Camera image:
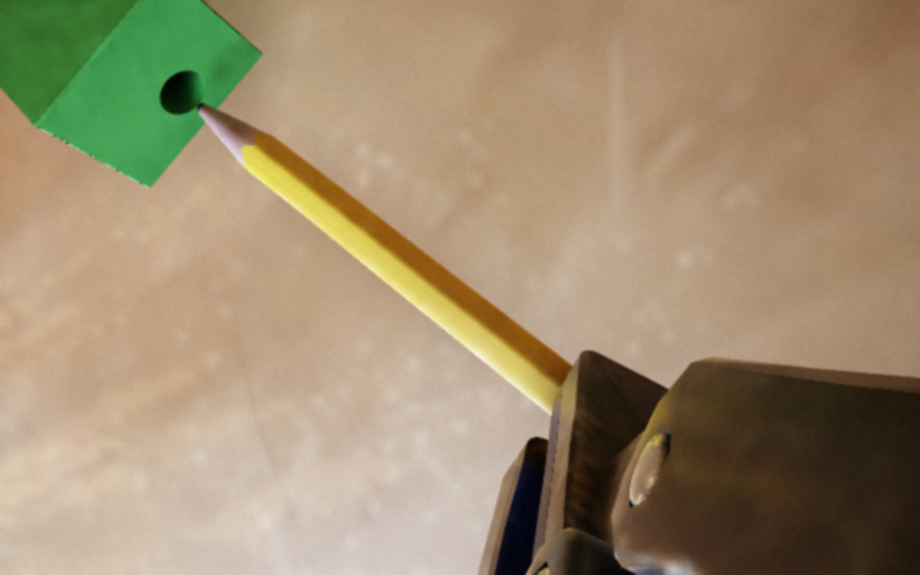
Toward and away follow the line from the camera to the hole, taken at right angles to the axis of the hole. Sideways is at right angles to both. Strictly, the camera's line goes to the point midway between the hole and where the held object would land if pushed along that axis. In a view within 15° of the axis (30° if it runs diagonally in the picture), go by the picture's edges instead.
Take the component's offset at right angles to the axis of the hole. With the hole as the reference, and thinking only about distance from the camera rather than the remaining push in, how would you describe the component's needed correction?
Closer to the camera

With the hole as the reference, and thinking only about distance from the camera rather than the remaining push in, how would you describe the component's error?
Further from the camera than the target

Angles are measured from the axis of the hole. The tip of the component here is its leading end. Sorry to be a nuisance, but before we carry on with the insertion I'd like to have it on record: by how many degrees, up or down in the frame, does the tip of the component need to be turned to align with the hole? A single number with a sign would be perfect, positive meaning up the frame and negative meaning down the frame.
+4°

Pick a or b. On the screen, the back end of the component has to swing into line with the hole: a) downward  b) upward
a

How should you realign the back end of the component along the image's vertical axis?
Tilt it down
